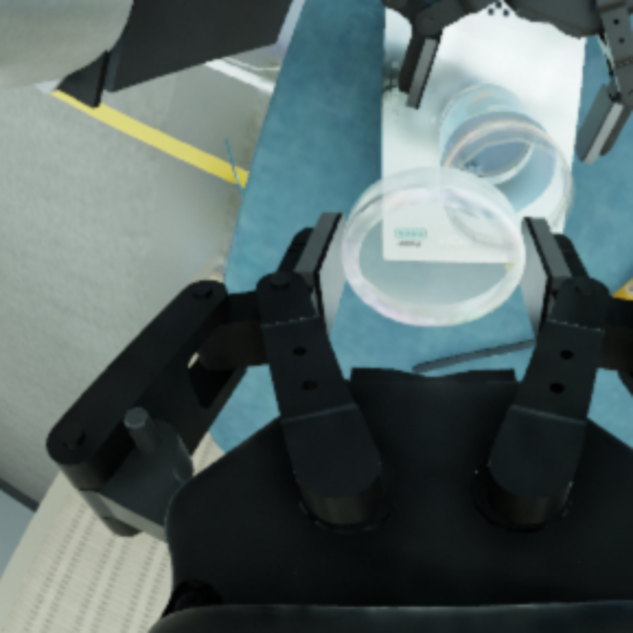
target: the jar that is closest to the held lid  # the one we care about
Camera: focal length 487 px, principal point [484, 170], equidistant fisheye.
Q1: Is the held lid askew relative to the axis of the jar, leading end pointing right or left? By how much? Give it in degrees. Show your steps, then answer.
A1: Leading end at [433, 243]
10 mm back along its center line: [432, 263]
If it were straight, that would be at [432, 258]
The difference has a component of 1.5 px left
At about 3.34 px/mm, that's 1.5 / 3.34 = 0.4 mm
Its rear end leans asin(0.4 / 10) = 2° that way, so its leading end points right
Final answer: right, 2 degrees

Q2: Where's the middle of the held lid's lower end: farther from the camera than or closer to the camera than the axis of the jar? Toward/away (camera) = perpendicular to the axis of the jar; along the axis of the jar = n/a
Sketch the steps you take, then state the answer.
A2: Leading end at [433, 243], jar at [511, 199]
Gap along the axis ≈ 37.9 mm
Pushed straight on, it lands at [433, 197]
Its miss has a component of 15.3 px closer to the camera
Scale that way ≈ 2.38 px/mm
Offset = 15.3 / 2.38 = 6.4 mm
Final answer: closer

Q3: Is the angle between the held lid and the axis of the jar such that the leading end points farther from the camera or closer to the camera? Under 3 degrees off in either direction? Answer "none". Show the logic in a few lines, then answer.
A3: If it were straight, the held lid would be seen about 28° from end-on
It's seen about 38° from end-on
Its rear end leans 38 - 28 = 10° farther from the camera, so its leading end points closer to the camera
Final answer: closer
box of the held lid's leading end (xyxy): [346, 166, 520, 305]
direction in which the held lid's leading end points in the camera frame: [-0.07, -0.49, 0.87]
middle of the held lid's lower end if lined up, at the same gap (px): [527, 244]
